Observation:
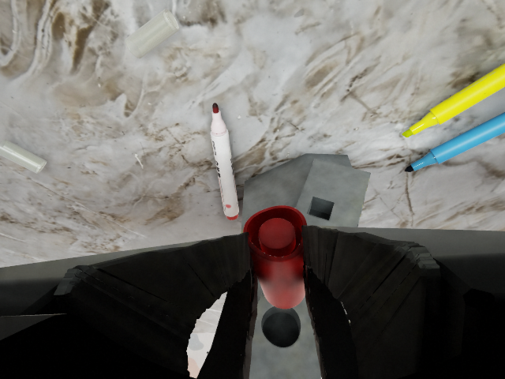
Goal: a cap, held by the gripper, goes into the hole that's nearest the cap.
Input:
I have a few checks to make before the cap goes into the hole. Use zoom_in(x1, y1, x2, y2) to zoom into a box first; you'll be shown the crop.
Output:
zoom_in(170, 189, 360, 379)
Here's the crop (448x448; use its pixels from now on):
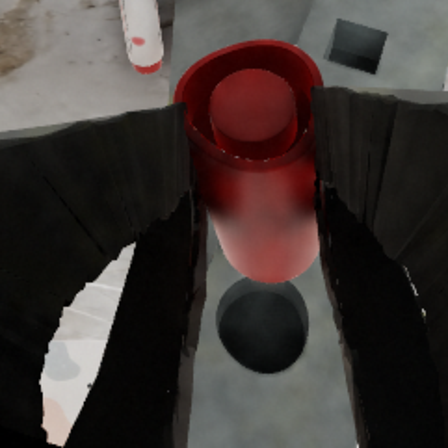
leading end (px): [270, 231]
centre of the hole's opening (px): [263, 321]
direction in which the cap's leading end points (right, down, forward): [0.14, 0.64, 0.75]
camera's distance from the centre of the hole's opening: 17.3 cm

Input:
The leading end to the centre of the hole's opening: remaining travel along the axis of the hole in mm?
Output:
Unclear when looking along the axis: roughly 51 to 69 mm. A look from the side would settle it.
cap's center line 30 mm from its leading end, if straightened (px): [276, 147]
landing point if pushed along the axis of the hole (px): [263, 322]

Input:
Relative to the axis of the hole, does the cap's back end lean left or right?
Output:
left

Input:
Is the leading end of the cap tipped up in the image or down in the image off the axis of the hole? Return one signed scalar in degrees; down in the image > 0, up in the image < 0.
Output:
4
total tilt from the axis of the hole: 6°
